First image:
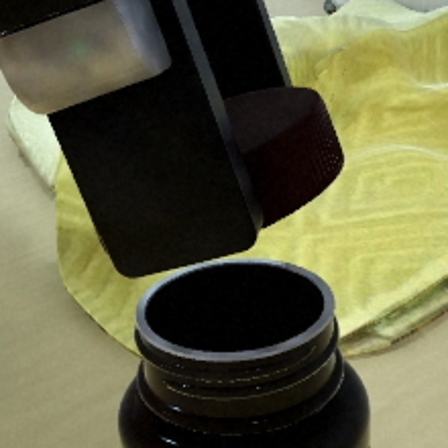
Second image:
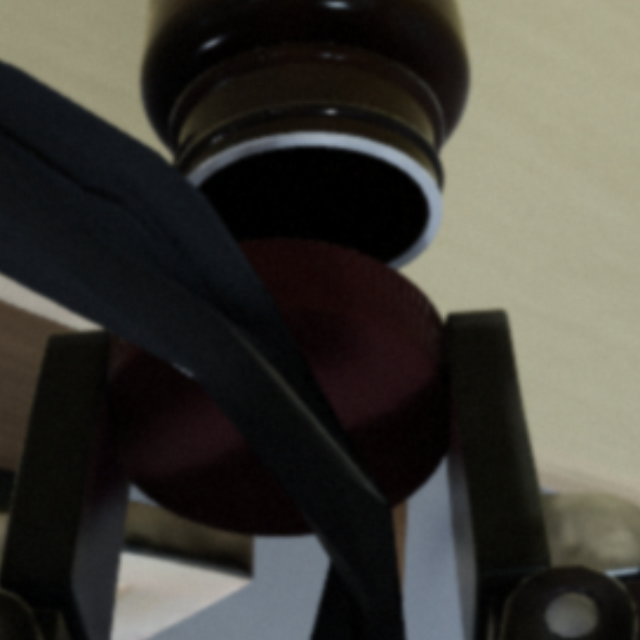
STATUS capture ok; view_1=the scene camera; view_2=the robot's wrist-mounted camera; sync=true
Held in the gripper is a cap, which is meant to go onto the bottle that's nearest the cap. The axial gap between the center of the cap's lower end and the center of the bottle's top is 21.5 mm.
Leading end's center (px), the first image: (221, 198)
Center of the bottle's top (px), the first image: (234, 303)
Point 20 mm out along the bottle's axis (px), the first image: (225, 198)
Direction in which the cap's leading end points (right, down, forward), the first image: [0.35, 0.85, 0.40]
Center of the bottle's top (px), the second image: (308, 221)
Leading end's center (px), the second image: (279, 369)
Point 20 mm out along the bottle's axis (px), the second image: (309, 356)
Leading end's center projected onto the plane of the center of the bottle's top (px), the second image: (279, 223)
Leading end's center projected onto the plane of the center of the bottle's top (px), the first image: (231, 314)

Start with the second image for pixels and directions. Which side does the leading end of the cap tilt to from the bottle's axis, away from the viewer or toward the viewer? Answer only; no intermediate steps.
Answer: Away

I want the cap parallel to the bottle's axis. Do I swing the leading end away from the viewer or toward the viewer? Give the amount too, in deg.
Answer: 16 deg toward

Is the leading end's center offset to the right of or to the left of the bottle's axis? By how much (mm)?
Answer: 3.7 mm left

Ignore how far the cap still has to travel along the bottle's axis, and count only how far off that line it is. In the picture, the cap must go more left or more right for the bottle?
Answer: More right

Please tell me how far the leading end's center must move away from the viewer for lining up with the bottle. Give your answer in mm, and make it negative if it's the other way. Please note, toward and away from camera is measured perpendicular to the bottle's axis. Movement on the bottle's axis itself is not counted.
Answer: -0.3
